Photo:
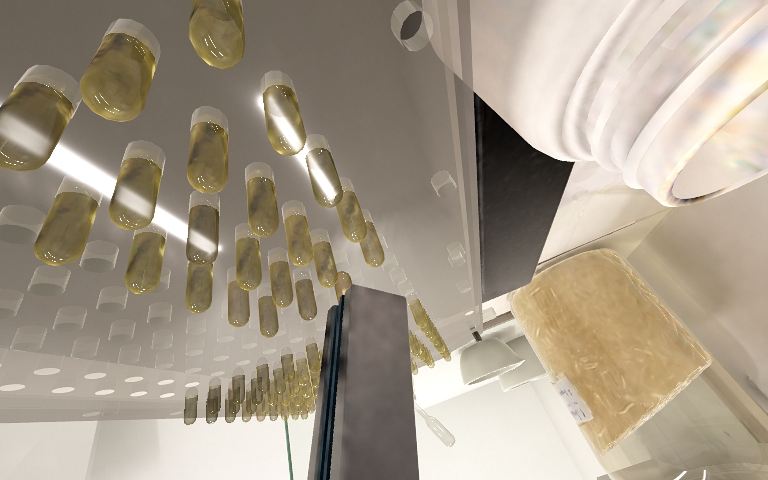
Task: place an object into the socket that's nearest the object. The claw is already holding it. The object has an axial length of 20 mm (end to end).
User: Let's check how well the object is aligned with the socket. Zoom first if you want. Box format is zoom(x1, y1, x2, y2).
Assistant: zoom(290, 220, 390, 320)
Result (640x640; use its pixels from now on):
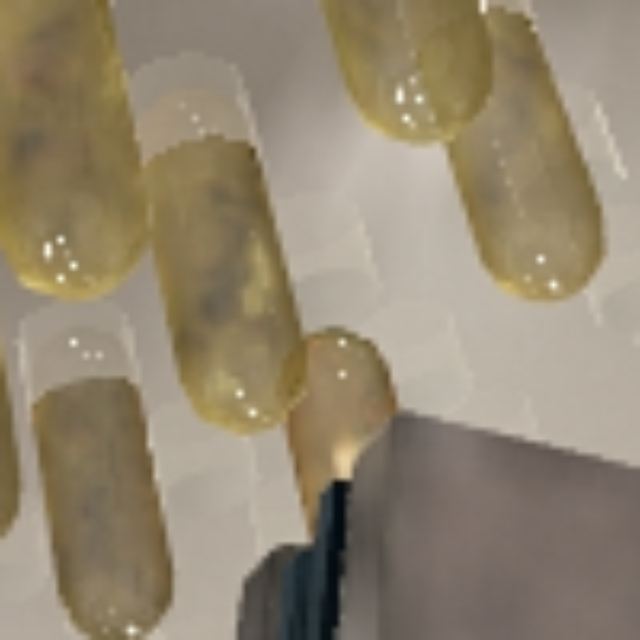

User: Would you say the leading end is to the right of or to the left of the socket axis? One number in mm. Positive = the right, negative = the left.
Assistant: -0.7

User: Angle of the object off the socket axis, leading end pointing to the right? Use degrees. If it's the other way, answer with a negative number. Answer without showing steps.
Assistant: 1

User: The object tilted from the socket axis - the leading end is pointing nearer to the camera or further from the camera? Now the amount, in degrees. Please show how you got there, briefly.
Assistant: If it were straight, the object would be seen about 60° from end-on
It's seen about 65° from end-on
Its tail end leans 65 - 60 = 5° further from the camera, so its leading end points nearer to the camera
=> nearer, 5°

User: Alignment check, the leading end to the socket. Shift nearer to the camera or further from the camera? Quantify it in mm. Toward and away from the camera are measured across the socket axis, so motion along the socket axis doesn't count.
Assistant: further, 3.9 mm

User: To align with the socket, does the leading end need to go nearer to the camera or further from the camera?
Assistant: further

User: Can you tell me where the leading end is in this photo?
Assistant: (322, 335)

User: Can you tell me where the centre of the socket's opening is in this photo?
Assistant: (326, 300)

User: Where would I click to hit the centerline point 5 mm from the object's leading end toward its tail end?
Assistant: (342, 418)

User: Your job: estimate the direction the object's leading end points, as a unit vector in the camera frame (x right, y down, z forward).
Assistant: [-0.29, -0.83, 0.48]

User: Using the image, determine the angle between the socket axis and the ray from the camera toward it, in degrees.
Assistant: 59°

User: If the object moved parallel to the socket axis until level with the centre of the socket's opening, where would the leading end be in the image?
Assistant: (305, 268)

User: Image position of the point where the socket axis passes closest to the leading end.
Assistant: (343, 366)

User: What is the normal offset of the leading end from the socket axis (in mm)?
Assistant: 4.0 mm
